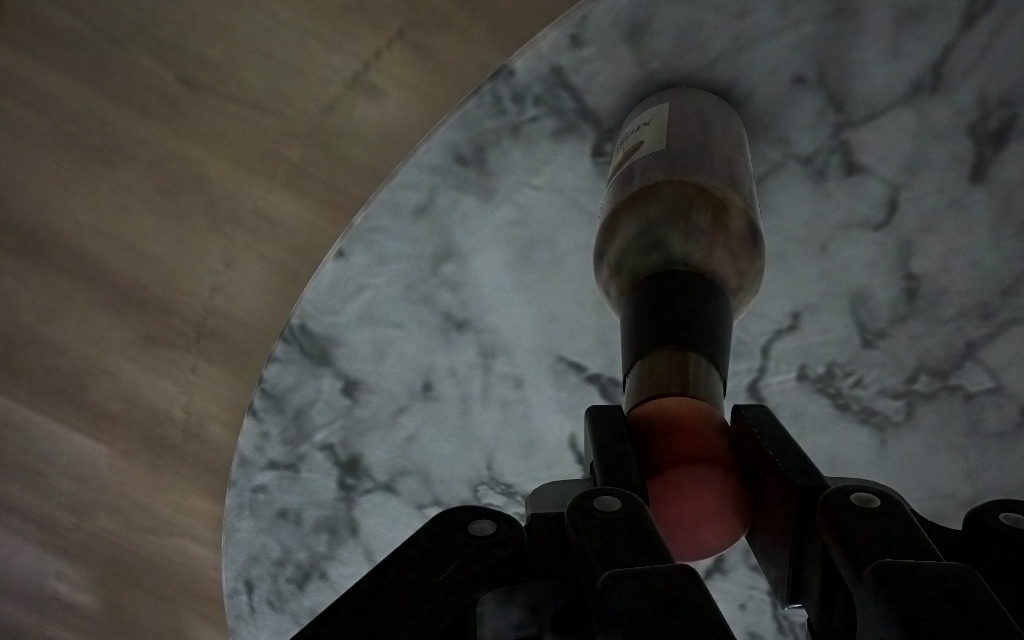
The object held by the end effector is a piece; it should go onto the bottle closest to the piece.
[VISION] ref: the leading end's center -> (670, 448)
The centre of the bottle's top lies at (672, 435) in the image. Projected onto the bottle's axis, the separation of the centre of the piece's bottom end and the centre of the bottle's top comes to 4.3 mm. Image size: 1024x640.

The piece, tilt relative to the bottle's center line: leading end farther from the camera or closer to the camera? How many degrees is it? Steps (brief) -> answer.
If it were straight, the piece would be seen about 39° from end-on
It's seen about 38° from end-on
Its tail end leans 39 - 38 = 1° closer to the camera, so its leading end points farther from the camera
So: 1° farther
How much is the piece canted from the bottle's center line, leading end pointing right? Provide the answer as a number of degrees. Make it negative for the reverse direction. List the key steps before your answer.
Leading end at (670, 448)
10 mm back along its center line: (678, 480)
If it were straight, that would be at (669, 481)
The difference has a component of 9.4 px right
At about 5.36 px/mm, that's 9.4 / 5.36 = 1.8 mm
Its tail end leans asin(1.8 / 10) = 10° that way, so its leading end points left
So: -10
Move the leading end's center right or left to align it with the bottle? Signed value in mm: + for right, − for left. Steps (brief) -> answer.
Leading end at (670, 448), bottle at (672, 435)
Gap along the axis ≈ 4.3 mm
Pushed straight on, it lands at (670, 435)
Its miss has a component of 1.8 px left
Scale that way ≈ 4.97 px/mm
Offset = 1.8 / 4.97 = 0.4 mm
So: 0.4
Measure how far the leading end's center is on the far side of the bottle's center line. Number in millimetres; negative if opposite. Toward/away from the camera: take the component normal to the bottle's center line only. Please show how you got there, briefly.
Leading end at (670, 448), bottle at (672, 435)
Gap along the axis ≈ 4.3 mm
Pushed straight on, it lands at (670, 435)
Its miss has a component of 0.5 px closer to the camera
Scale that way ≈ 3.86 px/mm
Offset = 0.5 / 3.86 = 0.1 mm
So: -0.1
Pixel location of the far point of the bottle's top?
(671, 475)
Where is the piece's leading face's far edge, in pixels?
(669, 497)
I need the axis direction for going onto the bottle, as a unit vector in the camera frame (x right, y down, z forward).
[0.18, -0.51, 0.84]
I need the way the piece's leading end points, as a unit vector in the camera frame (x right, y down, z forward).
[0.01, -0.47, 0.88]
